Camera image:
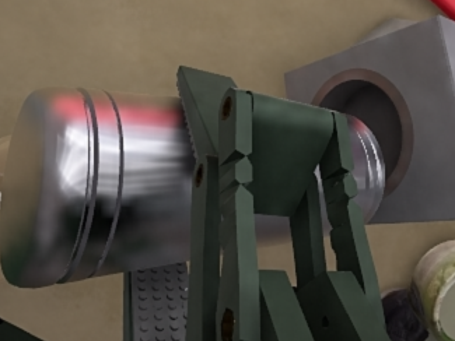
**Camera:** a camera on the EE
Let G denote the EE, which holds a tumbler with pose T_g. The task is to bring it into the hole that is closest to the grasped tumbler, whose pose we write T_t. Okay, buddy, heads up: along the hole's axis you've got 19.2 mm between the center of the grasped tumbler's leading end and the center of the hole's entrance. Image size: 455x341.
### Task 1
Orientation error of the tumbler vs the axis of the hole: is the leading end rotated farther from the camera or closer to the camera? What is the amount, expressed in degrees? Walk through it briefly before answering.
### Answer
If it were straight, the tumbler would be seen about 39° from end-on
It's seen about 43° from end-on
Its back end leans 43 - 39 = 4° farther from the camera, so its leading end points closer to the camera
So: closer, 4 deg

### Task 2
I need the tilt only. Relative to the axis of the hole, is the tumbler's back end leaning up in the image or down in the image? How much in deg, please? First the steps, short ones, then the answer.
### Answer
Leading end at [341, 171]
50 mm back along its center line: [269, 173]
If it were straight, that would be at [273, 175]
The difference has a component of 1.8 px up in the image
At about 2.2 px/mm, that's 1.8 / 2.2 = 0.8 mm
Its back end leans asin(0.8 / 50) = 1° that way, so its leading end points down in the image
So: up, 1 deg

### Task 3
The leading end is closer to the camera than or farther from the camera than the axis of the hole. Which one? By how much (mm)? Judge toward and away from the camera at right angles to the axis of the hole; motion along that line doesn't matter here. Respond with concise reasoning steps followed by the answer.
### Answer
Leading end at [341, 171], hole at [353, 134]
Gap along the axis ≈ 19.2 mm
Pushed straight in, it lands at [361, 169]
Its miss has a component of 7.0 px closer to the camera
Scale that way ≈ 1.38 px/mm
Offset = 7.0 / 1.38 = 5.1 mm
So: closer, 5.1 mm
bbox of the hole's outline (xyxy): [312, 79, 402, 192]
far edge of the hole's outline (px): [312, 137]
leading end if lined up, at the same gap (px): [332, 134]
